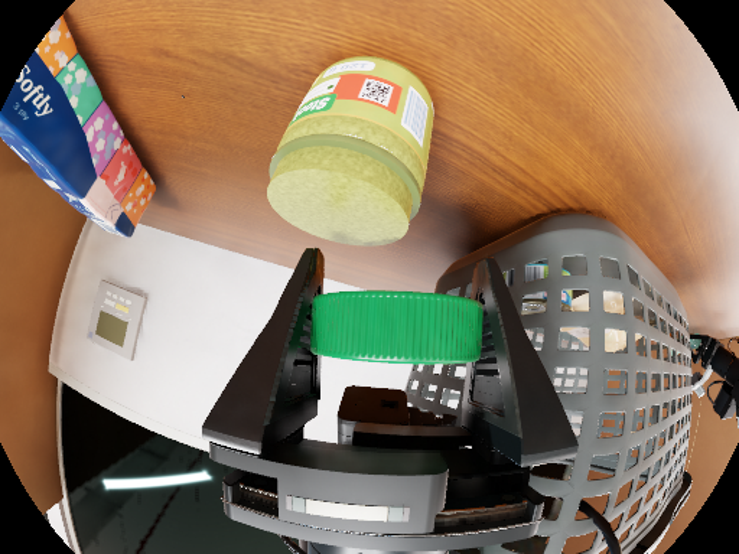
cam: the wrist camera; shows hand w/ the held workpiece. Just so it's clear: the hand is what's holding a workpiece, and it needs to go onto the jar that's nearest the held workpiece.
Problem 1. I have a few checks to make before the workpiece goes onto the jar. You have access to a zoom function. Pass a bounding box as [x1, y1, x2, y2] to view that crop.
[150, 0, 600, 450]
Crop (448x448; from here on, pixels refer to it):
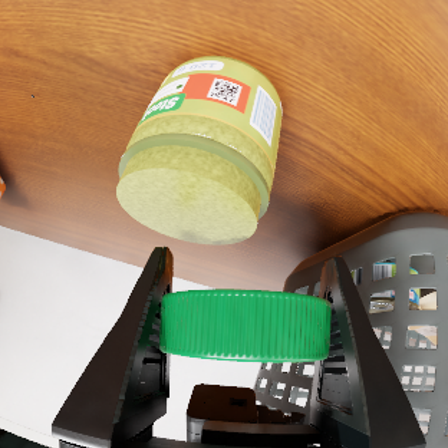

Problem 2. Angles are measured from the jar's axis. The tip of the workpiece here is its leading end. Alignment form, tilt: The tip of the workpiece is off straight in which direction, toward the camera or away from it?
The tip is off straight by 3° toward the camera.

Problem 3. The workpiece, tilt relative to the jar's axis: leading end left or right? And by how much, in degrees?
Left, 9°

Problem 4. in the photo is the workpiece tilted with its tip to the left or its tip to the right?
left

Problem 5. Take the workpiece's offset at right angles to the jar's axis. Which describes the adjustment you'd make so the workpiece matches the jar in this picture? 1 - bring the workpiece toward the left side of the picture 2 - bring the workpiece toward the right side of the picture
1

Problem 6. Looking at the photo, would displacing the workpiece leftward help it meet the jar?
Yes

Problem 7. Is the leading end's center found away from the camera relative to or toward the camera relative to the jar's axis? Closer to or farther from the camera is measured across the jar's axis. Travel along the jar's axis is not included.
Away

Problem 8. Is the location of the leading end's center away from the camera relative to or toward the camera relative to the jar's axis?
Away

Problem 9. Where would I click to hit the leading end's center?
[246, 304]

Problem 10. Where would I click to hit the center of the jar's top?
[184, 214]

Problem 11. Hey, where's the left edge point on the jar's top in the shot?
[117, 201]

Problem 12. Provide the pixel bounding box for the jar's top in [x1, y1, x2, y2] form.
[115, 168, 257, 245]

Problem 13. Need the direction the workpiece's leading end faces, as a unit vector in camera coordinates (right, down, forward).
[0.06, -0.97, 0.22]

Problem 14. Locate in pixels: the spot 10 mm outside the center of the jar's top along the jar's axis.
[178, 236]

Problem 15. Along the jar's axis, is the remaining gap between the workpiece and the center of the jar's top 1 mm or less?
No

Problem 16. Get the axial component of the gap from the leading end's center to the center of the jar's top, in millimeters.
29 mm

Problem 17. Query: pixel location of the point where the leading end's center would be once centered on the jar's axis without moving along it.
[165, 282]

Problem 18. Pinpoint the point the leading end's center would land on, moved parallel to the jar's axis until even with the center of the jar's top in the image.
[257, 238]

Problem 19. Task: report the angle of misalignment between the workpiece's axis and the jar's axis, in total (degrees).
9°
